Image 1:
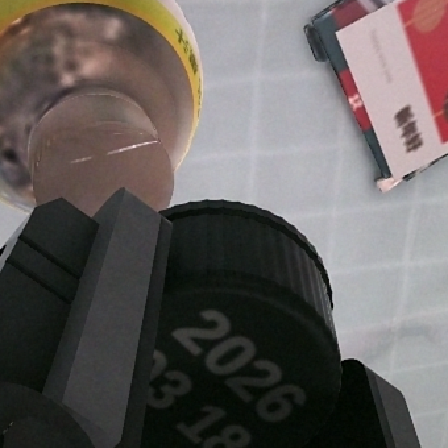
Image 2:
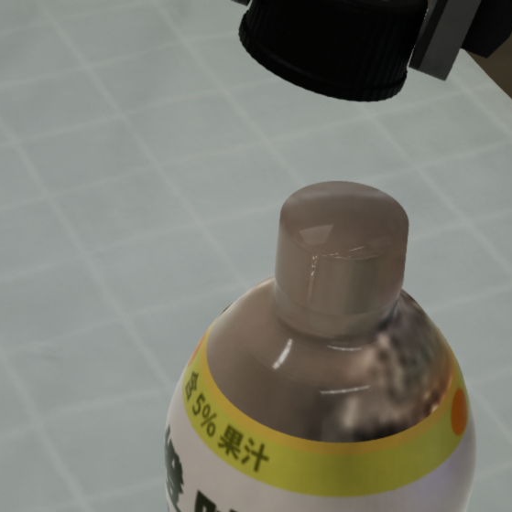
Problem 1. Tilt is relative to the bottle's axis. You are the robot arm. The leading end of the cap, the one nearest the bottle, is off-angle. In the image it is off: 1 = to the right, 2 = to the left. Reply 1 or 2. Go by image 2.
2
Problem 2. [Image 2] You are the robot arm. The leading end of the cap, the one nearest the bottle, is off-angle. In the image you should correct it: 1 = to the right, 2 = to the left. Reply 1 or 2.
1
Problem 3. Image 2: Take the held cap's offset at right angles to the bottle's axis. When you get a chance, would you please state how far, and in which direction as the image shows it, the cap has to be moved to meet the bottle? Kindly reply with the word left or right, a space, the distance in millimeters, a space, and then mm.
right 7.6 mm
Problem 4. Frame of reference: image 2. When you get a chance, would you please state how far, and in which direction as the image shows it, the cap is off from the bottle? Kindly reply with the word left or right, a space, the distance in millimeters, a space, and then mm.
left 7.6 mm
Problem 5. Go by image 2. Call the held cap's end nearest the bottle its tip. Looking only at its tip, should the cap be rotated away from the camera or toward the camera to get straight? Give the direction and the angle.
Away from the camera, 8.6°
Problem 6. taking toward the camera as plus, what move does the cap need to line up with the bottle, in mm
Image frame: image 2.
-5.2 mm
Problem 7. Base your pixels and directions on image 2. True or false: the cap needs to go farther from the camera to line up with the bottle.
True
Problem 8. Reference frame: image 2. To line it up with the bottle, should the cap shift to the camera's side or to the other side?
the other side
